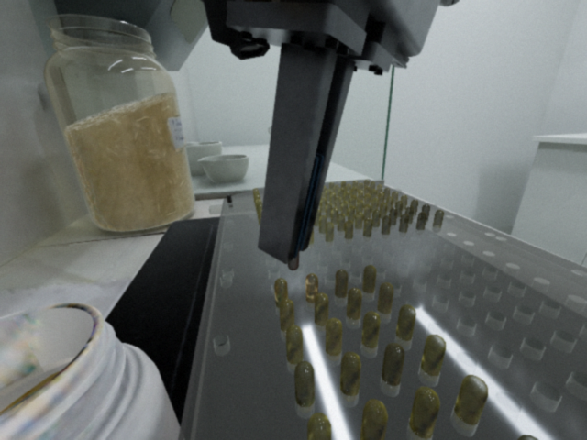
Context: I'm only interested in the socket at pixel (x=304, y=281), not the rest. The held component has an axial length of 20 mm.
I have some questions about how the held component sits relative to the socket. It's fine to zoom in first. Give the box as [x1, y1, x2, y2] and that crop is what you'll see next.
[250, 230, 350, 330]
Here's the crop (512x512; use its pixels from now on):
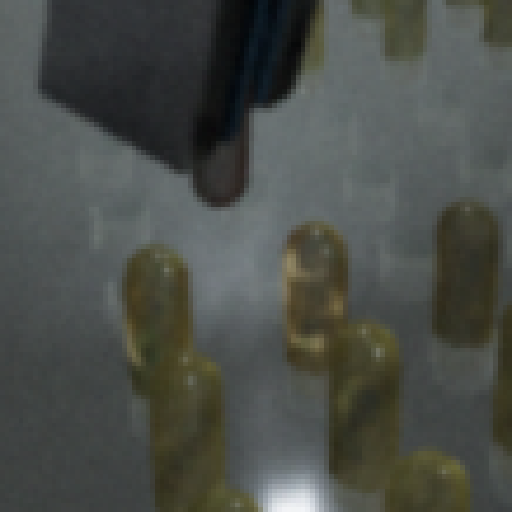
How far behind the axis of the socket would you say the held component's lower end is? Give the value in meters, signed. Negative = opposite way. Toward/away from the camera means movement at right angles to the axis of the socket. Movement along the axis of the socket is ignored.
0.0006
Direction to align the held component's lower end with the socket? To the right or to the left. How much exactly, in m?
0.0062 m right
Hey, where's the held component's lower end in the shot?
(219, 202)
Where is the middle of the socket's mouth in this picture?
(277, 262)
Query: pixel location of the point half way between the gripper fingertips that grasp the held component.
(169, 86)
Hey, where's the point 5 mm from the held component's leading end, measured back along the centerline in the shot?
(220, 162)
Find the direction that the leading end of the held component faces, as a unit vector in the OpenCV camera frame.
[-0.03, 0.92, 0.39]
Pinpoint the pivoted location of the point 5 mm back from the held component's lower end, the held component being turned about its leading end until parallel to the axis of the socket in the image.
(217, 162)
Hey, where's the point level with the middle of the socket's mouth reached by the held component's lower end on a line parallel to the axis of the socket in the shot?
(221, 260)
